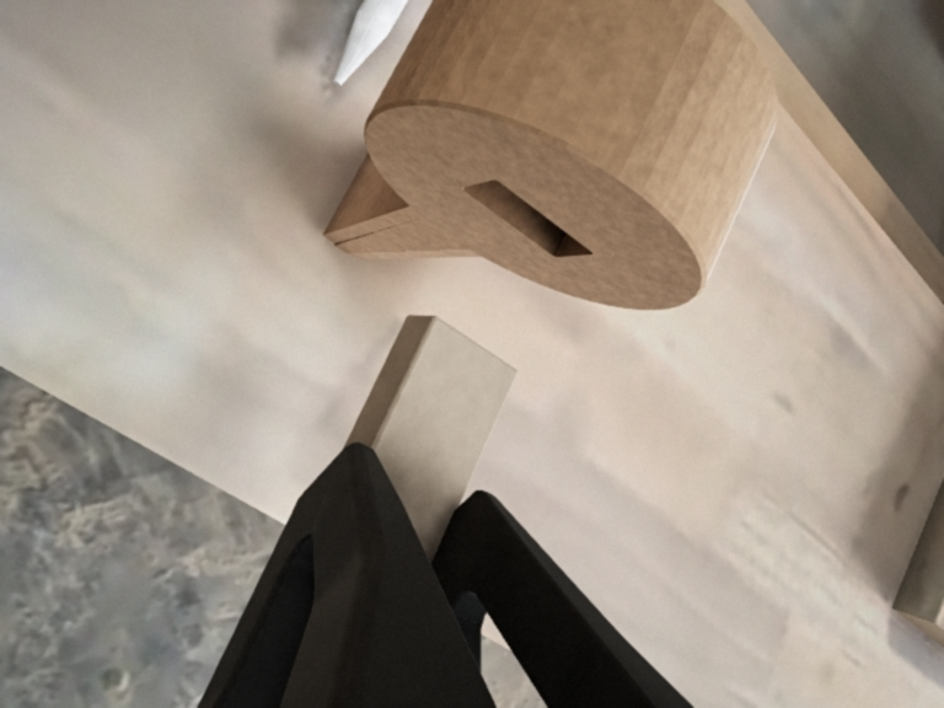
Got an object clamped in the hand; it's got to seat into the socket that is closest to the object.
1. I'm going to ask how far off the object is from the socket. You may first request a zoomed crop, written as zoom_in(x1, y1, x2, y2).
zoom_in(270, 40, 780, 550)
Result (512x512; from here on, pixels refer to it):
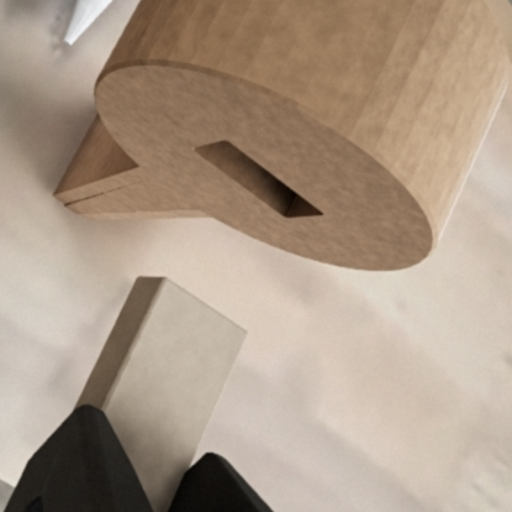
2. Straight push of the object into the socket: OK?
No. Tilt the object's rear end 3 degrees further from the camera, pivoting on its leading end. Roll it 6 degrees anticlockwise, as seen from its rear end. Then guide it straight in.
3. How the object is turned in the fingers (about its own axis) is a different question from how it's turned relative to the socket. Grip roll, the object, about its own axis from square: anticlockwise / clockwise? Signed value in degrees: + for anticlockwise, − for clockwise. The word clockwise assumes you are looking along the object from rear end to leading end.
-7
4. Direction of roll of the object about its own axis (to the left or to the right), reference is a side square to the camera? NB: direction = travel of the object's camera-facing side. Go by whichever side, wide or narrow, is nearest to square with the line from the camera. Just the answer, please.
Right
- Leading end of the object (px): x=194, y=303
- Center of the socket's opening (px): x=258, y=181
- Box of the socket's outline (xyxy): [190, 139, 325, 218]
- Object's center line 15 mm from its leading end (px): x=153, y=393
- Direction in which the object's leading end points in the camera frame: [0.40, -0.89, 0.23]
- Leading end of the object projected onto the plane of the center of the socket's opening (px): x=255, y=181
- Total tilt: 3 degrees
